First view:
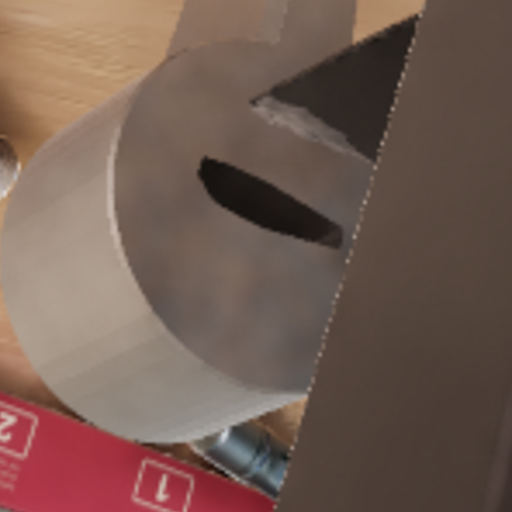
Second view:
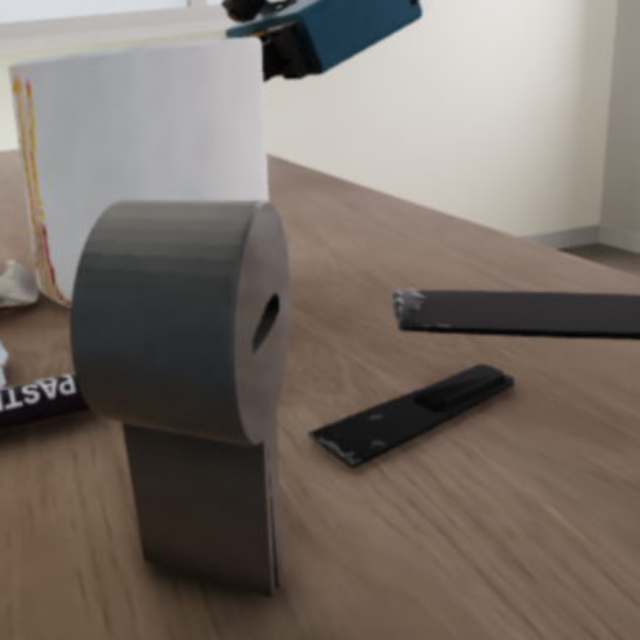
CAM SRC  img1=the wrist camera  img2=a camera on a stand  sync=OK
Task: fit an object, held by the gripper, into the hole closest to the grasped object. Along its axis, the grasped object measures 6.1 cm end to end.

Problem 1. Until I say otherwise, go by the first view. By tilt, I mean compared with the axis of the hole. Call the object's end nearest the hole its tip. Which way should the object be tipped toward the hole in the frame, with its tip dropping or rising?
dropping
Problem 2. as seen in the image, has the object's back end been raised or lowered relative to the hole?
it's been lowered.
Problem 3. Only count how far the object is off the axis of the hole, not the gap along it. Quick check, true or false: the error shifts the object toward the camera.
True
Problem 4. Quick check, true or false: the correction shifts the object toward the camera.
False
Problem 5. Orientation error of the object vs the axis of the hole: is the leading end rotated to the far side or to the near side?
Far side
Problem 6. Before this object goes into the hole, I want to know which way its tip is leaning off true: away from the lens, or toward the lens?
Away from the lens
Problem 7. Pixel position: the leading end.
[308, 136]
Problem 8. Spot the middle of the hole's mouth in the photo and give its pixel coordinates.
[271, 208]
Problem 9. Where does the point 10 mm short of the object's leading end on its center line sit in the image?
[367, 109]
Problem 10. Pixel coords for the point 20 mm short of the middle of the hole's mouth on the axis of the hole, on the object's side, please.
[383, 149]
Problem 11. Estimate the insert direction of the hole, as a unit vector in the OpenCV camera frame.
[-0.57, 0.43, 0.70]
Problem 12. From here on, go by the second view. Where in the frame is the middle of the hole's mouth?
[266, 320]
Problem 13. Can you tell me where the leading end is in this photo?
[389, 307]
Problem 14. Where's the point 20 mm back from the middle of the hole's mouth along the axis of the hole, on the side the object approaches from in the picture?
[408, 333]
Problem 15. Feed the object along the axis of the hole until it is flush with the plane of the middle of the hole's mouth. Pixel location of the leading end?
[275, 299]
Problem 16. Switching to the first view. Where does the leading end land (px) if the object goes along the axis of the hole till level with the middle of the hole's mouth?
[214, 189]
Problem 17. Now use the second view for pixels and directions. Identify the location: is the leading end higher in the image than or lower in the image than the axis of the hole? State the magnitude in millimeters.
3.5 mm higher
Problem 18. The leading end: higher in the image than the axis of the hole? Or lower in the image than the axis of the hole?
Higher
